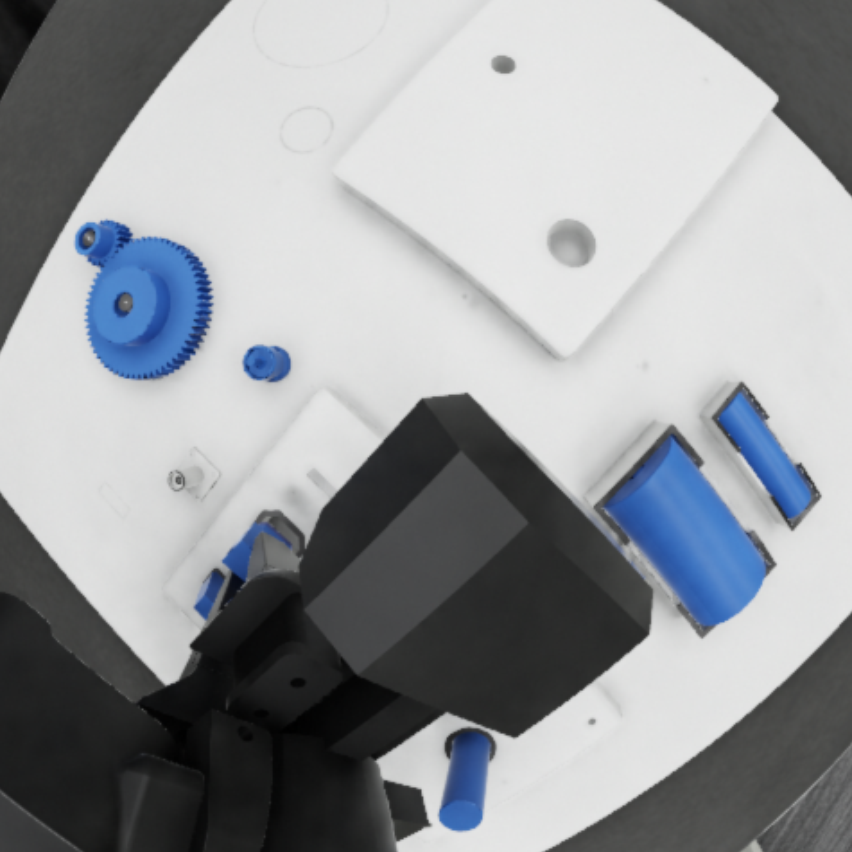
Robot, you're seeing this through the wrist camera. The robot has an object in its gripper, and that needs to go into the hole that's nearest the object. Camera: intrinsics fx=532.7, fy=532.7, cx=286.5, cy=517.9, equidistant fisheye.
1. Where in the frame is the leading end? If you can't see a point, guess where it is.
(273, 539)
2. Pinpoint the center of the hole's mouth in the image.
(280, 535)
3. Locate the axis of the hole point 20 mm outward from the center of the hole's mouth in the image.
(258, 549)
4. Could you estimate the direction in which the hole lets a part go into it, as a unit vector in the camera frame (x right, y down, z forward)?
[0.37, -0.22, 0.90]
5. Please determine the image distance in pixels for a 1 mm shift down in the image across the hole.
2.5
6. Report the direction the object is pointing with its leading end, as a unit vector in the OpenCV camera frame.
[0.22, -0.36, 0.90]
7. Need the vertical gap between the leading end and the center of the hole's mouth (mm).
3
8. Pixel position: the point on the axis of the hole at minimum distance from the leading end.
(276, 537)
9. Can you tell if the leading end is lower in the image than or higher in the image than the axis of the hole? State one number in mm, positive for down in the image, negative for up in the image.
1
